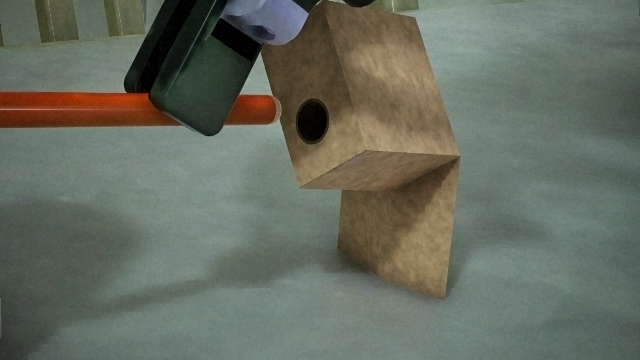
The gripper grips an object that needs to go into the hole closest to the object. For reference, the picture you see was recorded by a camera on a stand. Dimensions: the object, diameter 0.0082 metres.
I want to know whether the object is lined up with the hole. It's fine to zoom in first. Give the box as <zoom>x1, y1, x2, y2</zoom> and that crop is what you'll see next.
<zoom>210, 30, 360, 180</zoom>
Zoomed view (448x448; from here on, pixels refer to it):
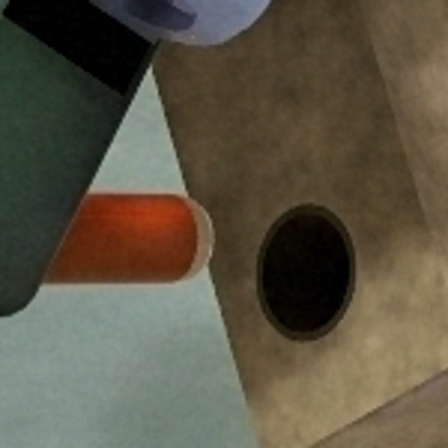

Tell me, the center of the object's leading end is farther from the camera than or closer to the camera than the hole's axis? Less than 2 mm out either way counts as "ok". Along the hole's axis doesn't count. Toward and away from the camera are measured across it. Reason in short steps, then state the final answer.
Leading end at (187, 238), hole at (305, 273)
Gap along the axis ≈ 16.7 mm
Pushed straight in, it lands at (312, 250)
Its miss has a component of 5.1 px closer to the camera
Scale that way ≈ 7.66 px/mm
Offset = 5.1 / 7.66 = 0.7 mm
=> ok

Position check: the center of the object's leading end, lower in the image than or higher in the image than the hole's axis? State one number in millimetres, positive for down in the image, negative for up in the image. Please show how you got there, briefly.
Leading end at (187, 238), hole at (305, 273)
Gap along the axis ≈ 16.7 mm
Pushed straight in, it lands at (312, 250)
Its miss has a component of 23.5 px up in the image
Scale that way ≈ 10.54 px/mm
Offset = 23.5 / 10.54 = 2.2 mm
=> -2.2

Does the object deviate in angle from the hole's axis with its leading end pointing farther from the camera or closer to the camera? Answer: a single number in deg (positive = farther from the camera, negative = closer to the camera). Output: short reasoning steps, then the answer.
Leading end at (187, 238)
10 mm back along its center line: (105, 238)
If it were straight, that would be at (108, 231)
The difference has a component of 1.9 px farther from the camera
At about 7.7 px/mm, that's 1.9 / 7.7 = 0.2 mm
Its back end leans asin(0.2 / 10) = 1° that way, so its leading end points closer to the camera
=> -1
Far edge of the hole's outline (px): (262, 269)
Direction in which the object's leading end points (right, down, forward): [0.70, -0.04, 0.71]
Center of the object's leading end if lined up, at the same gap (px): (180, 262)
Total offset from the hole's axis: 2.3 mm
